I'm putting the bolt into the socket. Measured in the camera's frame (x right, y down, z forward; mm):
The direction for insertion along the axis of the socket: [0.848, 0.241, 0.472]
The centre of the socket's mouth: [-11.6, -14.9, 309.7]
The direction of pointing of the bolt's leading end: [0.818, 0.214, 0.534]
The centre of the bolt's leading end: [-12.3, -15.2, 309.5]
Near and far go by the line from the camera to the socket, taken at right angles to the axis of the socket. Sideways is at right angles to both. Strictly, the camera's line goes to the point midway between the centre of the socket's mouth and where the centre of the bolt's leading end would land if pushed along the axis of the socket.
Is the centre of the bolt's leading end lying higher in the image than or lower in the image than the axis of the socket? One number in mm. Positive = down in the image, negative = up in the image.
0

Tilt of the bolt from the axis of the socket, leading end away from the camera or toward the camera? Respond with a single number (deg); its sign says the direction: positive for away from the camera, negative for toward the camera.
4

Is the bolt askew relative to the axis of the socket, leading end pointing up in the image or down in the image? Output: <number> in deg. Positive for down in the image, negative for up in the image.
-1
